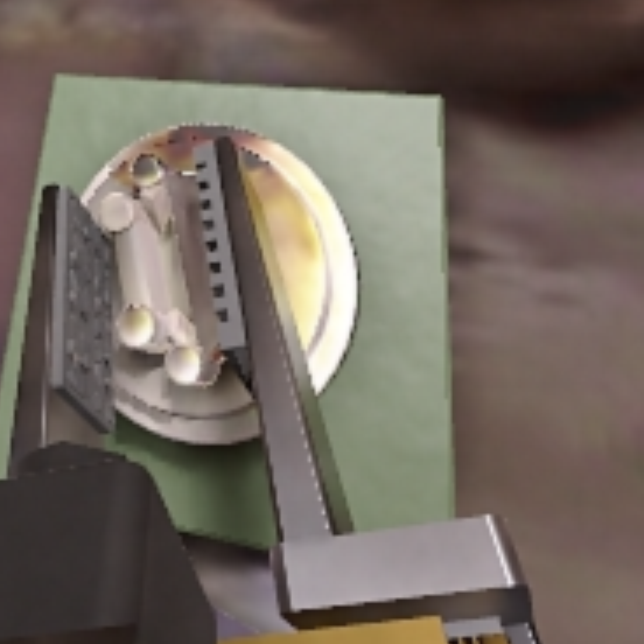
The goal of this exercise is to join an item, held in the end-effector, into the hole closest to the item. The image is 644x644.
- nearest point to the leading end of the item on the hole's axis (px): [200, 267]
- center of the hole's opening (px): [209, 273]
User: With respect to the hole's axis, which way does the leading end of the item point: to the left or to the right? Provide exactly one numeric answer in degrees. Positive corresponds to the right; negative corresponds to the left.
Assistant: 5
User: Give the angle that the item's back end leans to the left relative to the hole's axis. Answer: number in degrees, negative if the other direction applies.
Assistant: 5
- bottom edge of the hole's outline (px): [218, 438]
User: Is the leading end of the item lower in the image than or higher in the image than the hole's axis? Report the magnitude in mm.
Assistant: 1.0 mm lower
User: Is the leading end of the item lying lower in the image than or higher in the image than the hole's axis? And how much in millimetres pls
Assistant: 1.0 mm lower
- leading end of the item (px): [202, 272]
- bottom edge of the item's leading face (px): [209, 442]
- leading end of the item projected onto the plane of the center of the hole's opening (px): [210, 277]
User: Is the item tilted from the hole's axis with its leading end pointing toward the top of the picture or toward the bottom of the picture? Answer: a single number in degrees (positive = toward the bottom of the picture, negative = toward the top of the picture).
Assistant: 1
